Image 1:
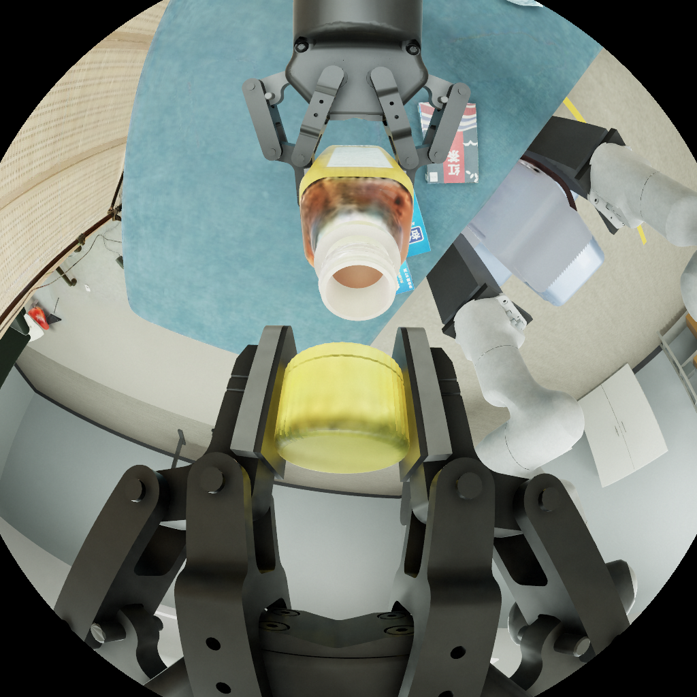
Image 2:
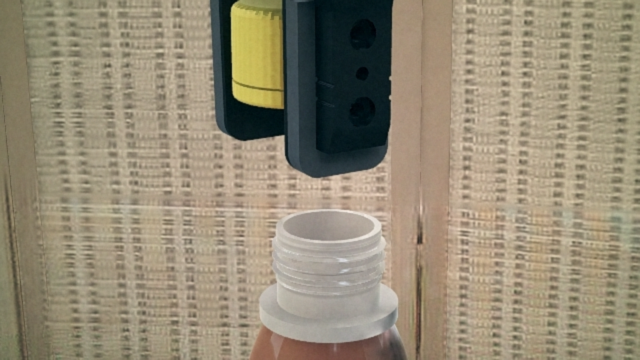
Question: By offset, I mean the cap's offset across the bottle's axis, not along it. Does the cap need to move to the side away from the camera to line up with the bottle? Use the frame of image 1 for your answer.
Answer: No
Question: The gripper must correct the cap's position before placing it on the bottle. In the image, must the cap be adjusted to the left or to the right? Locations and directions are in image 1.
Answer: To the right
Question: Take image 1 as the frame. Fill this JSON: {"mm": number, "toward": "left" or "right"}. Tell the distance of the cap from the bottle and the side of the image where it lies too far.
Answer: {"mm": 4, "toward": "left"}
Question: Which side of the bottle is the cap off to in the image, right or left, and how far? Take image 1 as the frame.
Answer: Left, 4 mm
